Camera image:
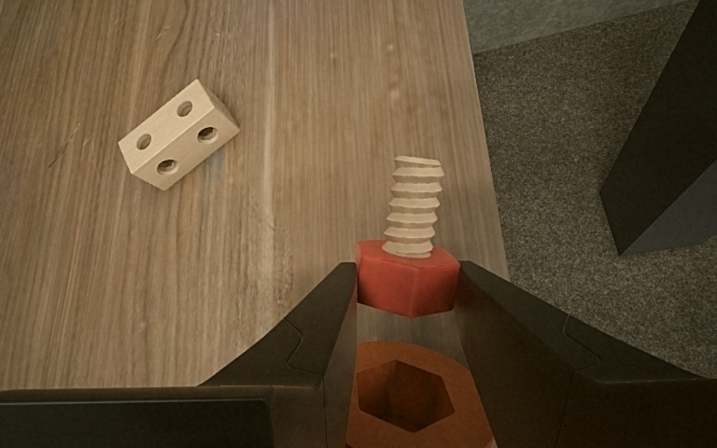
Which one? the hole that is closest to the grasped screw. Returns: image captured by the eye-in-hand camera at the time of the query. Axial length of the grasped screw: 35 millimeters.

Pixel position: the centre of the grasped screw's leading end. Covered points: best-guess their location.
(399, 297)

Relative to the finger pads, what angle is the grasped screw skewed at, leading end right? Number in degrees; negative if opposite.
-8

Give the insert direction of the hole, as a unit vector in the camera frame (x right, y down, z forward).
[-0.10, 0.95, 0.29]

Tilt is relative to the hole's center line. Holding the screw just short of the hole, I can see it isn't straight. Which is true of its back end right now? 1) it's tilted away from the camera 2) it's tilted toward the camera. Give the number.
1

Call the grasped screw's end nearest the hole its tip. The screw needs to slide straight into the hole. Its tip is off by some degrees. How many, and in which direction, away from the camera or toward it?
6 degrees, toward the camera.

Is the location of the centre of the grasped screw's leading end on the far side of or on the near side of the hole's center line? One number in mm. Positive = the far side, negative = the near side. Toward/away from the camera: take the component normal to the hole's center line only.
-13.2

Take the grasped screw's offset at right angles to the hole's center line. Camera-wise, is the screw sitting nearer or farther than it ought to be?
nearer

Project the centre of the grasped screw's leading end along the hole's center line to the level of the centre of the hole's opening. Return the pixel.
(382, 418)

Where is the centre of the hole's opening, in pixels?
(403, 391)

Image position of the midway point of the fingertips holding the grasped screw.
(396, 280)

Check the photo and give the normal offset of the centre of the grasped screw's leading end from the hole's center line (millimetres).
14.0 mm
